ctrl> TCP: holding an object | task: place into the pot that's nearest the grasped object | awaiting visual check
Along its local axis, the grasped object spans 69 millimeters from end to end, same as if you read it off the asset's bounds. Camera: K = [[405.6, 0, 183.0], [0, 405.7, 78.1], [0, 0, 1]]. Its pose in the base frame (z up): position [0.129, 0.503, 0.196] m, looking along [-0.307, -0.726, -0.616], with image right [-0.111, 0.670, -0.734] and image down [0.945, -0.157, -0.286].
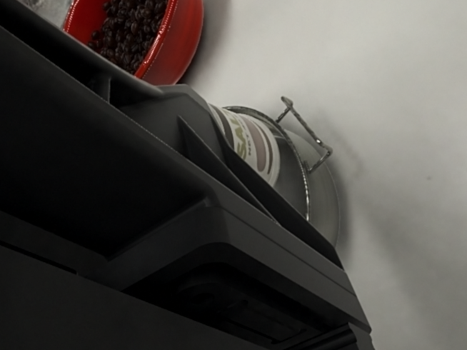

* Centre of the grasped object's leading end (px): (234, 161)
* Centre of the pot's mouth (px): (219, 203)
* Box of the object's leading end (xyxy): [193, 114, 280, 212]
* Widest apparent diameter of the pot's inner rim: 207 px
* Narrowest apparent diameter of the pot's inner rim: 147 px
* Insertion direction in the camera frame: [0.73, 0.29, 0.62]
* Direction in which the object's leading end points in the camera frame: [0.55, 0.29, 0.79]
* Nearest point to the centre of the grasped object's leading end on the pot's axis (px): (208, 202)
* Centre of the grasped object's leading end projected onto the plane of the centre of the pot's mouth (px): (244, 164)
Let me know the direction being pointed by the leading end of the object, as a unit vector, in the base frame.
[-0.03, -0.25, -0.97]
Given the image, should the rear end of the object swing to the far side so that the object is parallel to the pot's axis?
Yes
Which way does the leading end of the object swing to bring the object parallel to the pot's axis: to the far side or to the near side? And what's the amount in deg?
15° to the near side
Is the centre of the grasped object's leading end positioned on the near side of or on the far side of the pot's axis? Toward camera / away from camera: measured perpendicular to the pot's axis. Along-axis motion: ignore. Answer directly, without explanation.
Near side
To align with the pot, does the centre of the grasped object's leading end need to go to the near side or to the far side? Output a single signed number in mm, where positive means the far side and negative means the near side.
12
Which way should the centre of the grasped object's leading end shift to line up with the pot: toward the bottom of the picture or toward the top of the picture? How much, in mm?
21 mm down
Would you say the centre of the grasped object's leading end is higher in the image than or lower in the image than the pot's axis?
Higher
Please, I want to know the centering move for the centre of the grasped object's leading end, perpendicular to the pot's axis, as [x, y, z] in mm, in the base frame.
[19.2, -14.4, 0.0]
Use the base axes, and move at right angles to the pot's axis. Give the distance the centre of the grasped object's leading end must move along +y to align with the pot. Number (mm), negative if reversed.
-14
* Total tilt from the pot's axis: 15°
